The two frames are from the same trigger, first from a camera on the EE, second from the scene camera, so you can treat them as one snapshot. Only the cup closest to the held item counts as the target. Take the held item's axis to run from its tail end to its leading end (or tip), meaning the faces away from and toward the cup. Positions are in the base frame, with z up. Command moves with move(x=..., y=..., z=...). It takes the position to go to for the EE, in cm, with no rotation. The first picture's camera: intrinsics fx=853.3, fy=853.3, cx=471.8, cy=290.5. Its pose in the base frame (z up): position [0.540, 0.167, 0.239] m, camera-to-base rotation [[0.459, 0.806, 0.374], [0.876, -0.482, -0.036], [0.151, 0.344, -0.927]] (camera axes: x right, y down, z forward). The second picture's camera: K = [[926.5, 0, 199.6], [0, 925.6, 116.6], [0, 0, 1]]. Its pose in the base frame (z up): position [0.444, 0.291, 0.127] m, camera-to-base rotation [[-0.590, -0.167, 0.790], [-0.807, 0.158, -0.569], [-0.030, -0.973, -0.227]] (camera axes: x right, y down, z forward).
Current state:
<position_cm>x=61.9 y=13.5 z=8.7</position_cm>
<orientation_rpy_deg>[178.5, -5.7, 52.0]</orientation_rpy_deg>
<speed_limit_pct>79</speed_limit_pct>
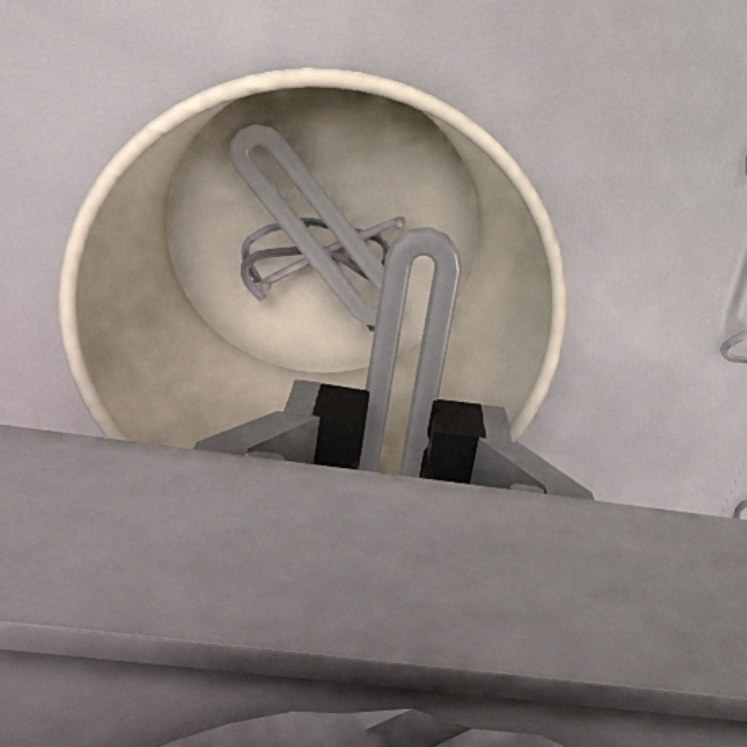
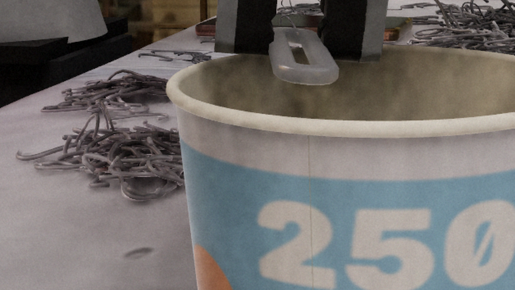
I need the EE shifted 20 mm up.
move(x=61.9, y=13.5, z=10.7)
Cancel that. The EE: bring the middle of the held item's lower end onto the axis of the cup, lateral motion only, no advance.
move(x=60.4, y=12.6, z=8.7)
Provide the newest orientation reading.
[178.5, -5.7, 52.0]
